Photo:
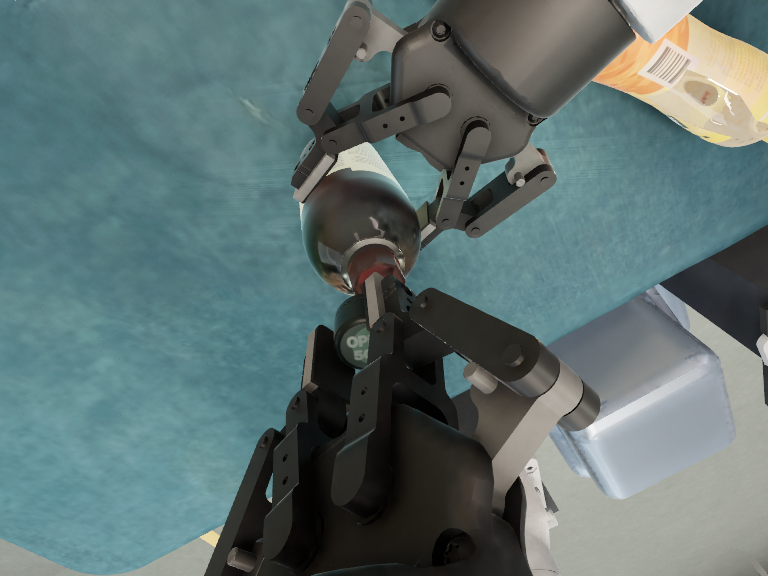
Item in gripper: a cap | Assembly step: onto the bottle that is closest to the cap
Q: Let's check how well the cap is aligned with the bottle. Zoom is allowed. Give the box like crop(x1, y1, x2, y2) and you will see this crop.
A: crop(290, 200, 470, 380)
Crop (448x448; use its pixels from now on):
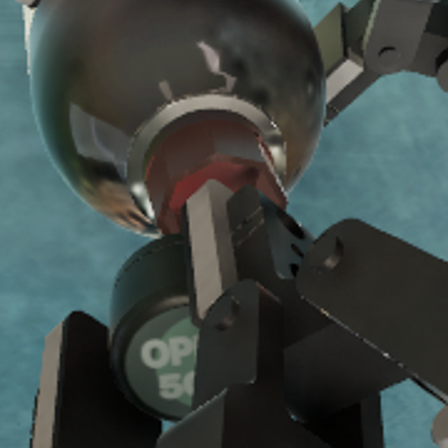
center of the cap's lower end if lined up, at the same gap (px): (230,235)
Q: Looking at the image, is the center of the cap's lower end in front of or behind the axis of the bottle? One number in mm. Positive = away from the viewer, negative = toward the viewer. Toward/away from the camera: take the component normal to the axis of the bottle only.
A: 11.0
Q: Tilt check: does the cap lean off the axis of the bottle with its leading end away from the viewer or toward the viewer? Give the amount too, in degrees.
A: 1° away
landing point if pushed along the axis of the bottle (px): (185,275)
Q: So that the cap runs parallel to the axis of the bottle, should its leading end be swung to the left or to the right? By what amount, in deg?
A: 6° left
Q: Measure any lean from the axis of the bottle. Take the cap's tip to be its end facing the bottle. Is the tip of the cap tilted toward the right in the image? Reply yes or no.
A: yes
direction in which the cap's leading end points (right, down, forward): [-0.08, -0.51, 0.86]
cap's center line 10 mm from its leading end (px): (194,332)
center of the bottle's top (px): (222,212)
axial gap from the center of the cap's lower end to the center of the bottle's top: 7.9 mm
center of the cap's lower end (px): (191,299)
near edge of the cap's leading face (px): (170,232)
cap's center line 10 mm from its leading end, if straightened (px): (200,331)
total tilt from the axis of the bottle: 6°
